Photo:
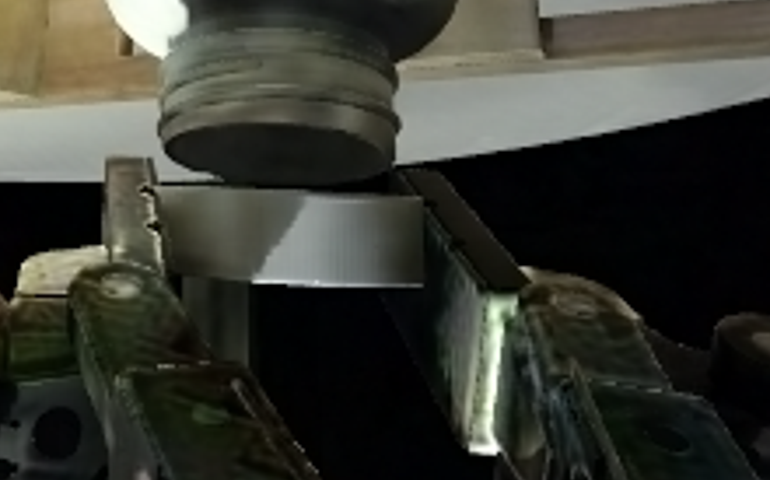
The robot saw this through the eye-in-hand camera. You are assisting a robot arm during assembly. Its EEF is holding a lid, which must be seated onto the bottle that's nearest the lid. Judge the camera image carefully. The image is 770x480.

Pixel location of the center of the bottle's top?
(276, 156)
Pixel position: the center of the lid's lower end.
(278, 191)
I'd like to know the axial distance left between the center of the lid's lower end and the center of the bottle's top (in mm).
6.0 mm
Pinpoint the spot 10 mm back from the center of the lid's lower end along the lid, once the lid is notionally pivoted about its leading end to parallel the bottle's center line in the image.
(279, 262)
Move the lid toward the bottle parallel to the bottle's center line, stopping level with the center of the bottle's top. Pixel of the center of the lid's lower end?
(278, 150)
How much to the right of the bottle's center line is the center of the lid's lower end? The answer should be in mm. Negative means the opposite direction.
0.3
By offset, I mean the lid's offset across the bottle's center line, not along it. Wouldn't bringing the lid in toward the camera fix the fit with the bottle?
No
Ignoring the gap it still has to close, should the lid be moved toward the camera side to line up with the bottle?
No
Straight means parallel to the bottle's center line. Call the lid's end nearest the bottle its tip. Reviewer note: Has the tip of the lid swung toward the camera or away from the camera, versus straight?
The tip has swung 13° toward the camera.
